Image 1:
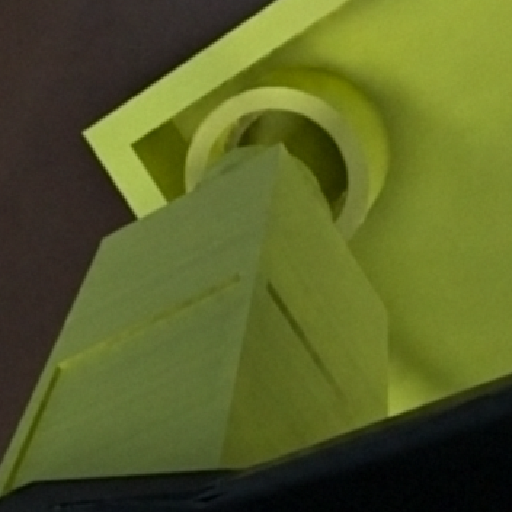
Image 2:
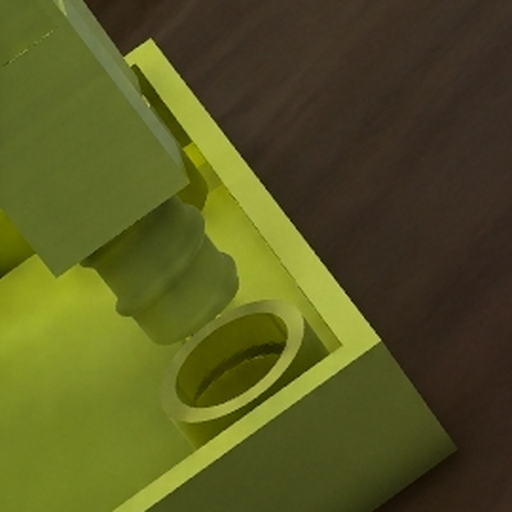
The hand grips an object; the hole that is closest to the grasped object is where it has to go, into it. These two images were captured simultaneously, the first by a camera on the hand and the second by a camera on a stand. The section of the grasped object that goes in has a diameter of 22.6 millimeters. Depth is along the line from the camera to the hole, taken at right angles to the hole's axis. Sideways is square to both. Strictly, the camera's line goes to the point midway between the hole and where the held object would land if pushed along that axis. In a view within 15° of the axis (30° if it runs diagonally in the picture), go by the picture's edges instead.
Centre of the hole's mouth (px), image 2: x=231, y=359
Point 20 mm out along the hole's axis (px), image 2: x=176, y=286
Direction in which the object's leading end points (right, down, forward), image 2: [0.55, 0.76, 0.34]
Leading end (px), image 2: x=197, y=311
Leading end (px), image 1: x=259, y=203
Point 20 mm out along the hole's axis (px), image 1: x=247, y=209
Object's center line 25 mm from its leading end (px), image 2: x=119, y=209
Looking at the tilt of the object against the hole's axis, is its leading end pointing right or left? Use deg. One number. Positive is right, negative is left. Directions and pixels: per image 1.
-8.2
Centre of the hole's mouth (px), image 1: x=275, y=181
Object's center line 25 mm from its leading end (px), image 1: x=244, y=273
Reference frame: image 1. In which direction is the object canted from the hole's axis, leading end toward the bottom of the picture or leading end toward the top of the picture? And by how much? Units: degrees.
9.8° up
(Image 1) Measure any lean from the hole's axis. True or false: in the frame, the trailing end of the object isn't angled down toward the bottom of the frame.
False
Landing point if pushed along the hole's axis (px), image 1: x=275, y=185
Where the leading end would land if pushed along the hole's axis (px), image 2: x=231, y=357
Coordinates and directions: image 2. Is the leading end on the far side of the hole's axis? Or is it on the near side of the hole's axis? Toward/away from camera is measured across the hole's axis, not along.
Far side
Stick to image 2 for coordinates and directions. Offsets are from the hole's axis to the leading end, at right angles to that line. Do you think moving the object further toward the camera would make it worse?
No
